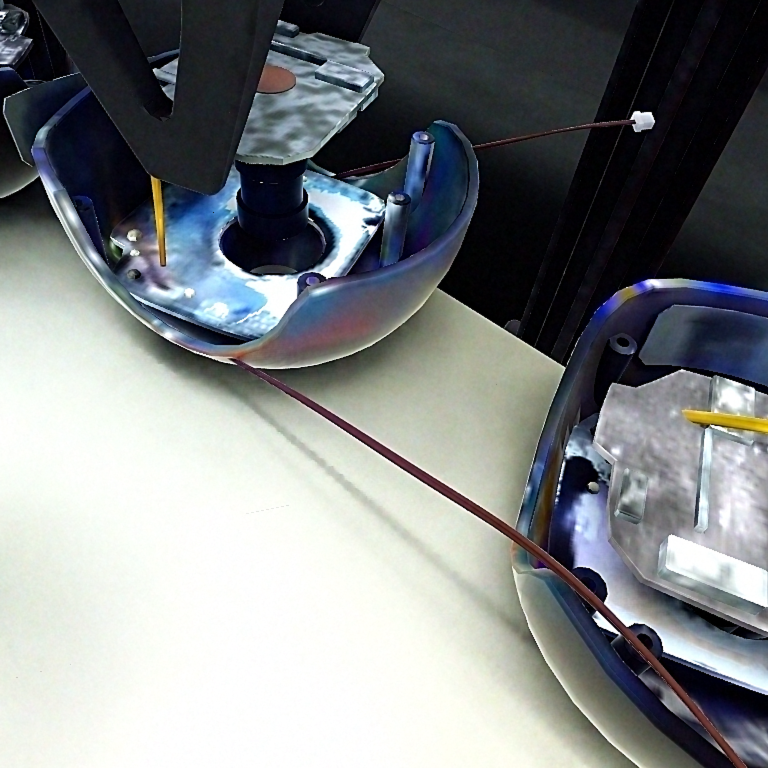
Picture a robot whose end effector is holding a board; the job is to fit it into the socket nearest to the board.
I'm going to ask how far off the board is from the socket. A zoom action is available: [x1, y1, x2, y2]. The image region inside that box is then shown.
[140, 0, 480, 340]
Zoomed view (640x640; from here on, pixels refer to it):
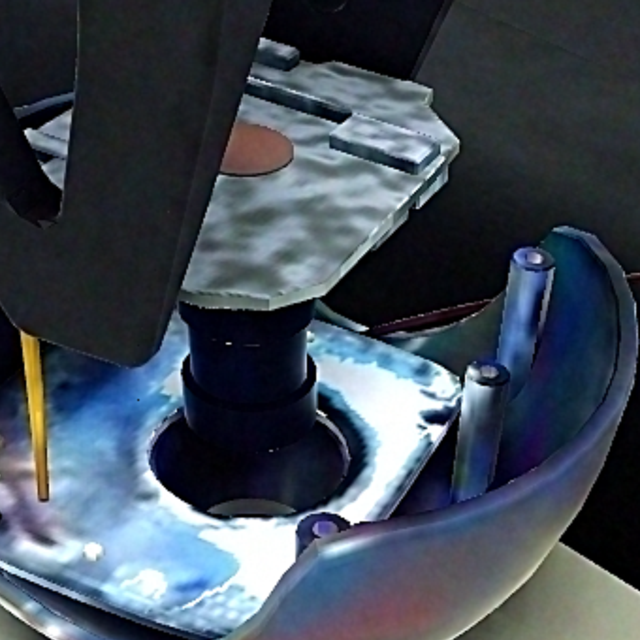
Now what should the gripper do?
Shift the board 7 mm toward the camera. Then guide it straight in.
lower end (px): (251, 414)
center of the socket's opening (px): (250, 451)
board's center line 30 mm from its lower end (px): (241, 180)
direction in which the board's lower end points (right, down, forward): [-0.09, 0.64, 0.77]
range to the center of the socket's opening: 15.7 cm
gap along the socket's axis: 0 mm
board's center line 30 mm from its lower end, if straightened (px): (246, 179)
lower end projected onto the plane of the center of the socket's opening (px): (251, 416)
